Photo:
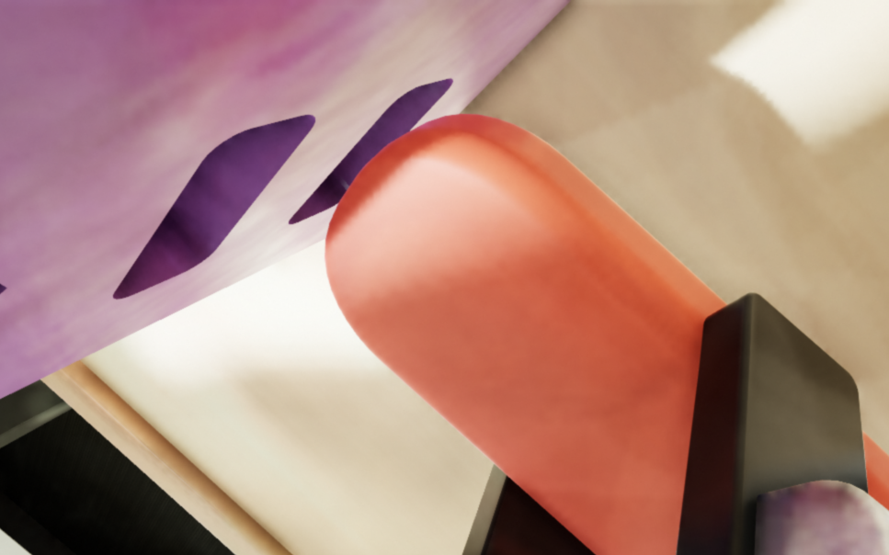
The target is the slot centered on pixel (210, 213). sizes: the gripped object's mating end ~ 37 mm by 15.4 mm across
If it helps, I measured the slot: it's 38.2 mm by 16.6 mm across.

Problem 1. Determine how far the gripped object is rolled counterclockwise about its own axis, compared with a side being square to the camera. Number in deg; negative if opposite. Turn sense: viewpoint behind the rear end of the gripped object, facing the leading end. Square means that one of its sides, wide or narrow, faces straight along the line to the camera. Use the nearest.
33.0

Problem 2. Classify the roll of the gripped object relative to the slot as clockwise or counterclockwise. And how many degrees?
Clockwise, 4.7 deg

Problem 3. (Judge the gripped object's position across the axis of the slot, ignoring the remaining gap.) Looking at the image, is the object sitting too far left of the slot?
No

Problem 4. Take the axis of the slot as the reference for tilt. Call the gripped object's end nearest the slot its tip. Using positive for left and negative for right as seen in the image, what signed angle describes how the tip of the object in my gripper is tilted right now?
10.2°

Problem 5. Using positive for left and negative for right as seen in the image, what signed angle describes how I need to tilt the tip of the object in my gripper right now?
-10.2°

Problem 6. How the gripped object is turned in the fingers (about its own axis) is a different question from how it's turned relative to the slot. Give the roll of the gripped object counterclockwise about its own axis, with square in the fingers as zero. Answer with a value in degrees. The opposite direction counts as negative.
-10.6
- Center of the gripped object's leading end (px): [367, 175]
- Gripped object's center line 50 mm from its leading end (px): [637, 419]
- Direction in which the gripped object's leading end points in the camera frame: [-0.73, -0.65, -0.22]
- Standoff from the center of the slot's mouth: 7.8 mm
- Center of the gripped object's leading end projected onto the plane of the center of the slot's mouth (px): [326, 123]
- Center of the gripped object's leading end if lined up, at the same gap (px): [253, 263]
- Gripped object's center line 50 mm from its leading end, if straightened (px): [593, 461]
